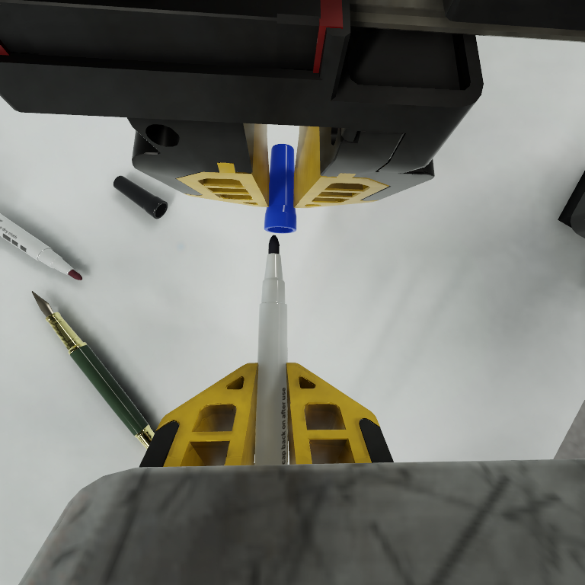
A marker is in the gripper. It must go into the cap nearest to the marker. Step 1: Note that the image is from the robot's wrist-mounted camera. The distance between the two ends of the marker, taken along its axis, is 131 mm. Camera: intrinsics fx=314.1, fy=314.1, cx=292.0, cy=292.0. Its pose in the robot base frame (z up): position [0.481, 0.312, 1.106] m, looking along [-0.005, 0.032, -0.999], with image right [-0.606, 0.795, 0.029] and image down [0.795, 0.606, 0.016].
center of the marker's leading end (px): (274, 235)
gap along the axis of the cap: 2.8 mm
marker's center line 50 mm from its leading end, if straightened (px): (270, 355)
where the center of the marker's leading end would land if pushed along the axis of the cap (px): (274, 228)
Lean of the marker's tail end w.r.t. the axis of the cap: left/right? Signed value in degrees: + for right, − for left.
1.2
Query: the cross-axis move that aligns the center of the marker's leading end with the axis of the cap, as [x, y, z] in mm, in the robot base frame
[-1.4, 2.1, -2.4]
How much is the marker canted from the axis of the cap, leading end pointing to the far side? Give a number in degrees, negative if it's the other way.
8.5
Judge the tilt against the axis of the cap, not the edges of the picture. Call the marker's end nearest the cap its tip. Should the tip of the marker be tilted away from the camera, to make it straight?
No
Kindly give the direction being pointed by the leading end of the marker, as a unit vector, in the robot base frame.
[-0.78, -0.59, -0.19]
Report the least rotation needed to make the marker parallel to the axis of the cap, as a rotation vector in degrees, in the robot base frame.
[-5, 7, -1]
